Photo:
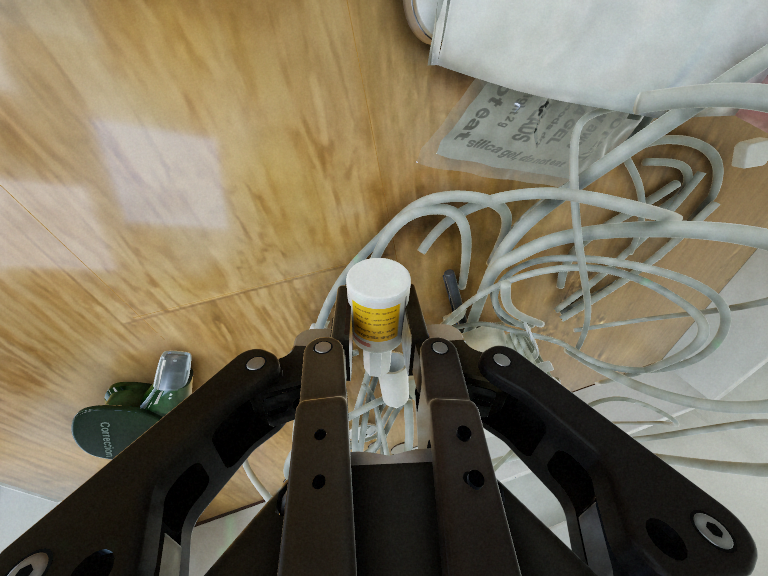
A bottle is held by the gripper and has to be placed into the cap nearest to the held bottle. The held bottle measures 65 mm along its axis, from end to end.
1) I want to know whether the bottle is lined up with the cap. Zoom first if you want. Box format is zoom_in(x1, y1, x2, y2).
zoom_in(290, 270, 480, 460)
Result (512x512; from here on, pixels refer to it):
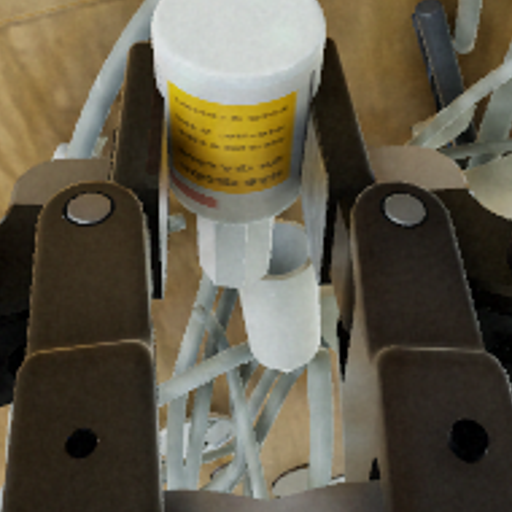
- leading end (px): [235, 256]
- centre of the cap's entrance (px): [274, 248]
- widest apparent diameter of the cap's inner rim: 74 px
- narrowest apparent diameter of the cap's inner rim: 51 px
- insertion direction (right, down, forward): [0.10, 0.88, 0.46]
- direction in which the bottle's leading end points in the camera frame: [-0.02, 0.73, 0.68]
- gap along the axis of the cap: 8 mm
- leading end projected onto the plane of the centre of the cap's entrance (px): [239, 284]
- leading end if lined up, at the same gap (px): [270, 220]

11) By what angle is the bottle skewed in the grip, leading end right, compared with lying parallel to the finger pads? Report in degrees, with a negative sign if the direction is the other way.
0.8

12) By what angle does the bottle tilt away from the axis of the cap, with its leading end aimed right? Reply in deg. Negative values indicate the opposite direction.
-5.6

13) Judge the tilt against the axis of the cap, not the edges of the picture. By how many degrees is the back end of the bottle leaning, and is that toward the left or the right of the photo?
5.6°, toward the right.

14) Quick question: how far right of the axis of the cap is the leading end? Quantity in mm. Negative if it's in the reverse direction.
-8

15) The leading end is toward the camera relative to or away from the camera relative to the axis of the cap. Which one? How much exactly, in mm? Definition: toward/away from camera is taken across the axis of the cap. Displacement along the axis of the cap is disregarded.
toward, 9 mm

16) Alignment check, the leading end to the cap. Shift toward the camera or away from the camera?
away

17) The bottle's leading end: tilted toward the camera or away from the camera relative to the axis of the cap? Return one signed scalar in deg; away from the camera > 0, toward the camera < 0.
15.9

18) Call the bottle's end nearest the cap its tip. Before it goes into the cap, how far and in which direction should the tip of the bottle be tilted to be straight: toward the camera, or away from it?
15.9° toward the camera
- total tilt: 16.9 degrees
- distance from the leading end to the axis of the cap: 12 mm
